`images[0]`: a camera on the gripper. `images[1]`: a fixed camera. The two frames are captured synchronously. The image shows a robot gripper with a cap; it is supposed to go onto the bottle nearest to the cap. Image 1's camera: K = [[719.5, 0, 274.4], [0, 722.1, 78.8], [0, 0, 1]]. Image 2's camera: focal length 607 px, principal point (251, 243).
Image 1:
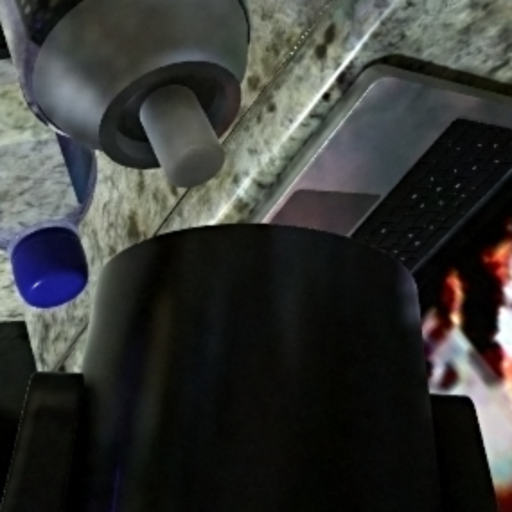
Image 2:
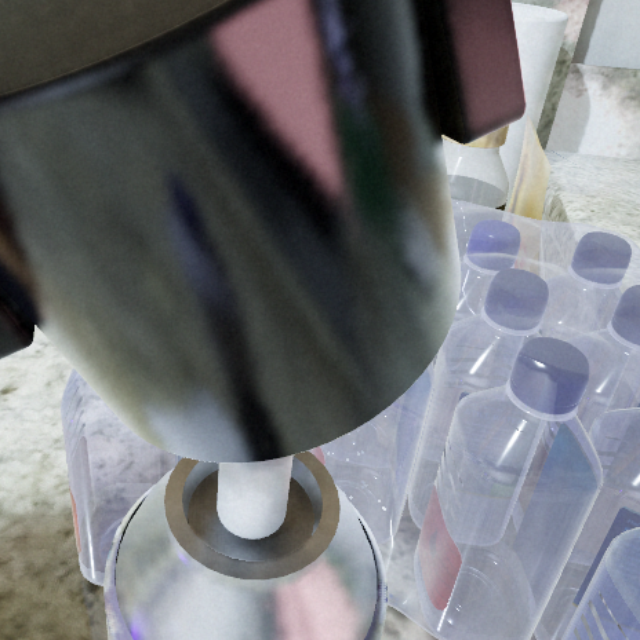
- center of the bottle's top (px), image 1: (197, 170)
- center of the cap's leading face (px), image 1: (257, 299)
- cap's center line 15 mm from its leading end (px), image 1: (254, 396)
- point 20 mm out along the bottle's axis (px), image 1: (239, 257)
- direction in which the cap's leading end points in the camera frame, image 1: [0.01, -0.77, 0.64]
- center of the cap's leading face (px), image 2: (265, 286)
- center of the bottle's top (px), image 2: (257, 436)
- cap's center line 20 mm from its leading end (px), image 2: (213, 175)
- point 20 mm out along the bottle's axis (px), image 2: (265, 335)
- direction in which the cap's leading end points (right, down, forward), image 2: [0.32, 0.70, 0.64]
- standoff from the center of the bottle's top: 28.3 mm
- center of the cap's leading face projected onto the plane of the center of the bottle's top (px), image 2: (253, 435)
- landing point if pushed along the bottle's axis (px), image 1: (195, 169)
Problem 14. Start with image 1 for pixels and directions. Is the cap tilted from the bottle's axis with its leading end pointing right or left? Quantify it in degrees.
26.0° right
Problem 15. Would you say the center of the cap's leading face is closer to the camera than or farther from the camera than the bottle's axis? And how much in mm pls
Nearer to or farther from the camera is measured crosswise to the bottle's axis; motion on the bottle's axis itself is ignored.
0.4 mm closer
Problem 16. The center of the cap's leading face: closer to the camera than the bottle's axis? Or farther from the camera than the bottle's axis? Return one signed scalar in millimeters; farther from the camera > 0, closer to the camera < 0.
-0.4
